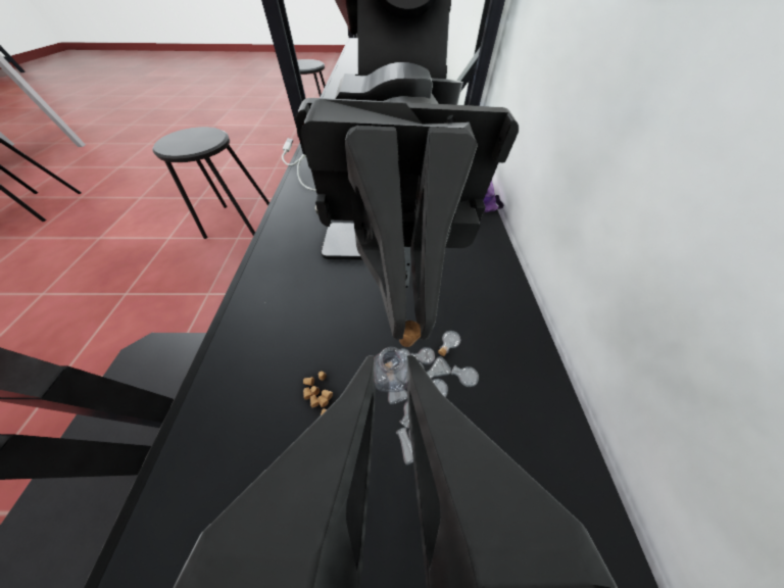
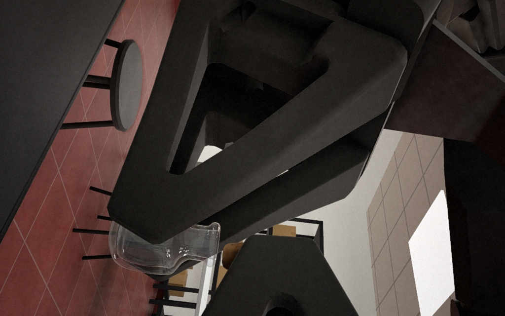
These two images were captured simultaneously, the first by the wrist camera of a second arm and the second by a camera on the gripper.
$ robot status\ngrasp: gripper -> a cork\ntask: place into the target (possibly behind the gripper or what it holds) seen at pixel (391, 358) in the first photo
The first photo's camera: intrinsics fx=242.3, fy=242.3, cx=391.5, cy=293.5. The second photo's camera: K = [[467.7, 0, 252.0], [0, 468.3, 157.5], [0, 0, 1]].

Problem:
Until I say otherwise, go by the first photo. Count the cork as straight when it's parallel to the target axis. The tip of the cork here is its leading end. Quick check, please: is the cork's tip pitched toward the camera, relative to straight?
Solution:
Yes
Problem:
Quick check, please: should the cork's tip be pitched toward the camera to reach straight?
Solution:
No
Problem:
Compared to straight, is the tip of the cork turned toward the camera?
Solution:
Yes
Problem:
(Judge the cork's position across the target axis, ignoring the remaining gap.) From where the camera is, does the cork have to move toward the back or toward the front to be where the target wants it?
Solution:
front
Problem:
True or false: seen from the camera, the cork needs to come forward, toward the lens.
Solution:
True
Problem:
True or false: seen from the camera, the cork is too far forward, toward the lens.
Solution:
False
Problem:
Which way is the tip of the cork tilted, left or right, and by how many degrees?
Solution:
Left, 11 degrees
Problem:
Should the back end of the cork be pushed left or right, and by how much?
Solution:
Left, 11°
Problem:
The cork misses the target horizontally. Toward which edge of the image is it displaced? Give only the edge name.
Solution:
right
